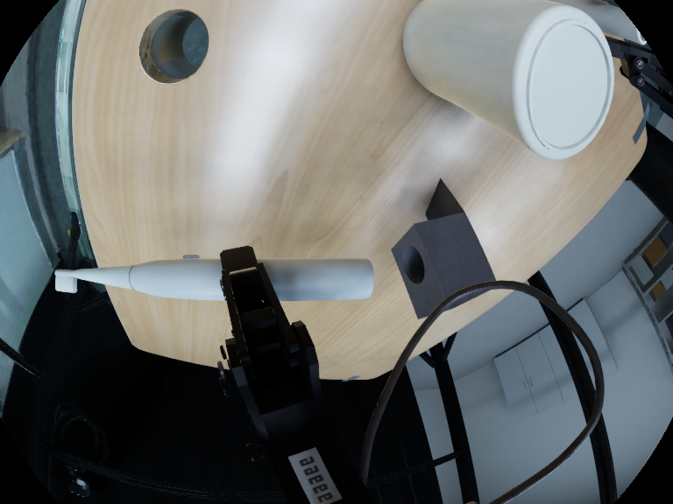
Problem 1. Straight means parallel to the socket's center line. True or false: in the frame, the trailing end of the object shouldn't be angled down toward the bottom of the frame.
False

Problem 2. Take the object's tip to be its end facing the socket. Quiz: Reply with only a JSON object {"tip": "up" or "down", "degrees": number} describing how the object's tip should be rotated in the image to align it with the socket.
{"tip": "up", "degrees": 14}
